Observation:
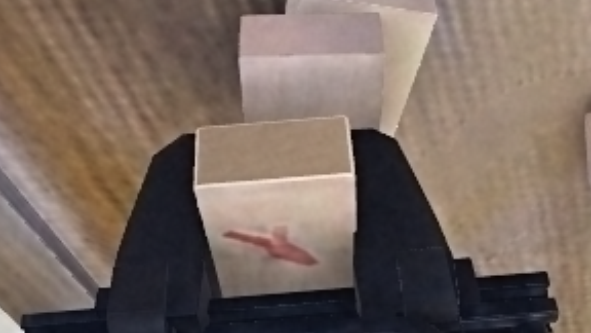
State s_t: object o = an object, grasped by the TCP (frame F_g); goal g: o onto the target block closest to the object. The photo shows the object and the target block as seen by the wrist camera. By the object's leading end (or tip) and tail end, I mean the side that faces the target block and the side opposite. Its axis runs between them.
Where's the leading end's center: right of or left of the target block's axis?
Left

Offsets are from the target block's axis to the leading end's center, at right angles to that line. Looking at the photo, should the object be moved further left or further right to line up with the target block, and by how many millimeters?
Further right, 6.5 mm

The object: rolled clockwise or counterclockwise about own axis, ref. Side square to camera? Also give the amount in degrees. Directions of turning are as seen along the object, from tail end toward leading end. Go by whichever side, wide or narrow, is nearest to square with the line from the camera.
Counterclockwise, 3.0 degrees

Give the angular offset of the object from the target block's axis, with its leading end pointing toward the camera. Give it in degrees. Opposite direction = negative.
4.4

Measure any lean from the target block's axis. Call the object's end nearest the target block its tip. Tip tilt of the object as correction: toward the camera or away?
As correction, the tip should be tilted 4.4° away from the camera.

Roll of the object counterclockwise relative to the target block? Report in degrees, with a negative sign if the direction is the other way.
2.7

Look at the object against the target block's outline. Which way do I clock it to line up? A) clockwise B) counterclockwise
A

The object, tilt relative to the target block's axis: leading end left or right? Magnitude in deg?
Left, 1.9 degrees

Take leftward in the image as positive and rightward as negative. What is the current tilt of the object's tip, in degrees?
1.9°

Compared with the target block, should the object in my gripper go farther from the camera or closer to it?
It should go closer to the camera.

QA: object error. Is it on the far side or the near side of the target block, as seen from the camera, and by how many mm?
Far side, 2.8 mm

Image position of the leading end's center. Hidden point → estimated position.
[284, 216]

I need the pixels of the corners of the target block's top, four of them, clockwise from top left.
[236, 56], [387, 52], [373, 247], [254, 250]

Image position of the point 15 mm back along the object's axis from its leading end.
[287, 275]

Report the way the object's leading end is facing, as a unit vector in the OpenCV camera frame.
[-0.06, -0.78, 0.62]

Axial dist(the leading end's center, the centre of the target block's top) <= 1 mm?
No

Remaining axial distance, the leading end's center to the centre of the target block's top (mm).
13.2 mm

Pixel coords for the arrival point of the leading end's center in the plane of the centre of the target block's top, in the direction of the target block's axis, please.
[284, 173]

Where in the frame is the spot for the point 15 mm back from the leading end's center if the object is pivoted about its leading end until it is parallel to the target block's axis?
[285, 272]

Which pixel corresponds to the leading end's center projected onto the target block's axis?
[314, 207]

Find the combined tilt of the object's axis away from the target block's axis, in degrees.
4.8 degrees
